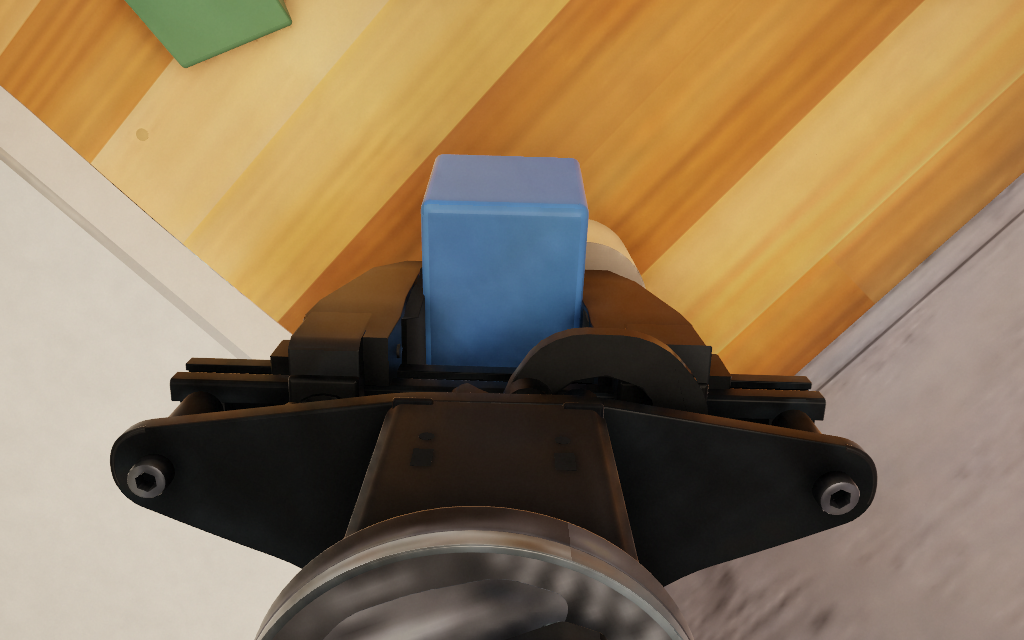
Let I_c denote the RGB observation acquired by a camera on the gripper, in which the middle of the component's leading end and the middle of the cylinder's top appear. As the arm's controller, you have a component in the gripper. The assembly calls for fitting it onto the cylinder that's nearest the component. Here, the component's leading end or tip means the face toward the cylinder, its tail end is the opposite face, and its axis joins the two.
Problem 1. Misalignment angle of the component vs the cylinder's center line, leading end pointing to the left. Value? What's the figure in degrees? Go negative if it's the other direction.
-1
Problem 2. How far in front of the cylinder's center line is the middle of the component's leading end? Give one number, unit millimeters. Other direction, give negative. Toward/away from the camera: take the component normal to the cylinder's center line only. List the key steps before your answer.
Leading end at [504, 291], cylinder at [583, 304]
Gap along the axis ≈ 5.8 mm
Pushed straight on, it lands at [504, 284]
Its miss has a component of 26.7 px toward the viewer
Scale that way ≈ 4.37 px/mm
Offset = 26.7 / 4.37 = 6.1 mm
Answer: 6.1
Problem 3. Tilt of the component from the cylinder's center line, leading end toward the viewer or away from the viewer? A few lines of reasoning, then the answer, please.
If it were straight, the component would be seen about 15° from end-on
It's seen about 25° from end-on
Its tail end leans 25 - 15 = 10° away from the viewer, so its leading end points toward the viewer
Answer: toward
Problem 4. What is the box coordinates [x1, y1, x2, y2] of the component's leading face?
[435, 151, 579, 412]
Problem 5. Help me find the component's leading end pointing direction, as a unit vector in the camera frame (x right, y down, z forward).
[0.01, -0.45, 0.89]
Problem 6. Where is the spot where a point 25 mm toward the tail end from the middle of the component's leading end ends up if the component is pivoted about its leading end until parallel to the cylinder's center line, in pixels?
[501, 326]
